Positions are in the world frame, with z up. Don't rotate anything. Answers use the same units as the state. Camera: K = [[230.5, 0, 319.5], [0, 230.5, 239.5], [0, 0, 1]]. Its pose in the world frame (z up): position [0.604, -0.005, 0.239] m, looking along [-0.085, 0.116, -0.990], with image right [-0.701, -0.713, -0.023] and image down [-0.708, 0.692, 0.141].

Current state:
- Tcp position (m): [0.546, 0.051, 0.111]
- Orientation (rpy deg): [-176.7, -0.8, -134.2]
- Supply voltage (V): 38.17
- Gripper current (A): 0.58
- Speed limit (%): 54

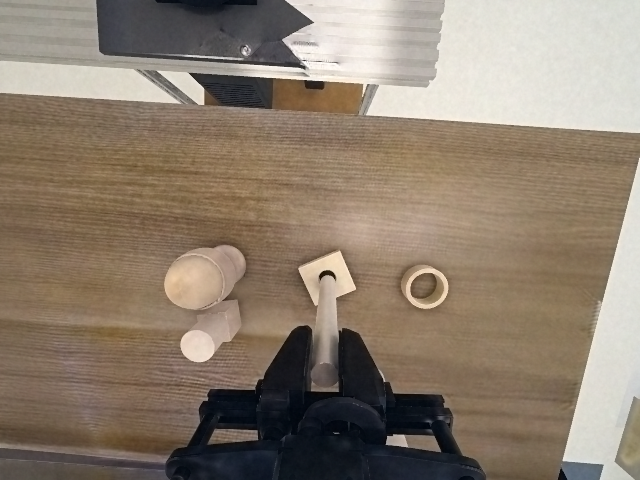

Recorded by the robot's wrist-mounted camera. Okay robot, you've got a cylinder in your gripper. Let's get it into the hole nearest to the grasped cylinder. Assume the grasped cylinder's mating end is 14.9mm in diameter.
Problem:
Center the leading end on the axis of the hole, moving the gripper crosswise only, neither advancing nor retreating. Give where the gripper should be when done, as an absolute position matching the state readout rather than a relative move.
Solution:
[0.549, 0.049, 0.111]

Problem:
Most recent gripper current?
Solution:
0.58 A

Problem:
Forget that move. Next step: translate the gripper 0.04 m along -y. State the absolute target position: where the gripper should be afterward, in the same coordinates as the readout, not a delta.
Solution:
[0.546, 0.011, 0.111]
